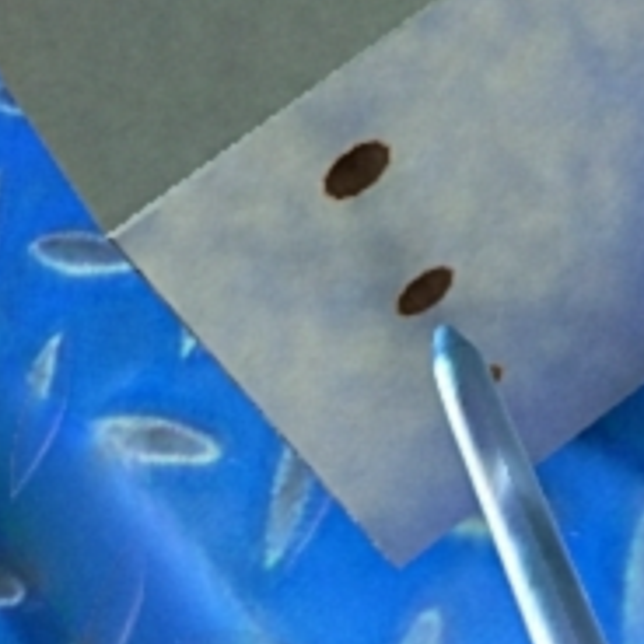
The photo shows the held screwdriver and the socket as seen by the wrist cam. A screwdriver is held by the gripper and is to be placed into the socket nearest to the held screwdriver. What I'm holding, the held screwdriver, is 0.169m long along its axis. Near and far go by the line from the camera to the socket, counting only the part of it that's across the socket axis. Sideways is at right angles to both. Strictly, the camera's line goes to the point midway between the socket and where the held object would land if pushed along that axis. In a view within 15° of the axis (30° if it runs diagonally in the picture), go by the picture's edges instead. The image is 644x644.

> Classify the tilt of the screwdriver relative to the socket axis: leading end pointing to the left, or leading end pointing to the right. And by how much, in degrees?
right, 10 deg
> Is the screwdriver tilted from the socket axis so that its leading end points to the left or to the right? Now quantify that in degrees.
right, 10 deg
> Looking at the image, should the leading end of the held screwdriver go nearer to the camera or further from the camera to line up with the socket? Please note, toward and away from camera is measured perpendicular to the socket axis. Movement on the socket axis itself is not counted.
nearer
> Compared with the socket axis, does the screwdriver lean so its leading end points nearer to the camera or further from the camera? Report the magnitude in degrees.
further, 23 deg
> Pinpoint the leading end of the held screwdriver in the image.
(444, 331)
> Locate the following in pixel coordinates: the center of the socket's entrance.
(424, 291)
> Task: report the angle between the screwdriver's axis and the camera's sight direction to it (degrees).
37 deg
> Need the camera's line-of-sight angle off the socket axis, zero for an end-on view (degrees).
57 deg
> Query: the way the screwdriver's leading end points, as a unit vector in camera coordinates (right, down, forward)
[-0.22, -0.52, 0.82]
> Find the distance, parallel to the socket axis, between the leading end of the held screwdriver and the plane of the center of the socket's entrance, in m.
0.0012 m
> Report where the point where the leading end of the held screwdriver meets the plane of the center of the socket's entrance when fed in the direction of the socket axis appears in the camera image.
(438, 324)
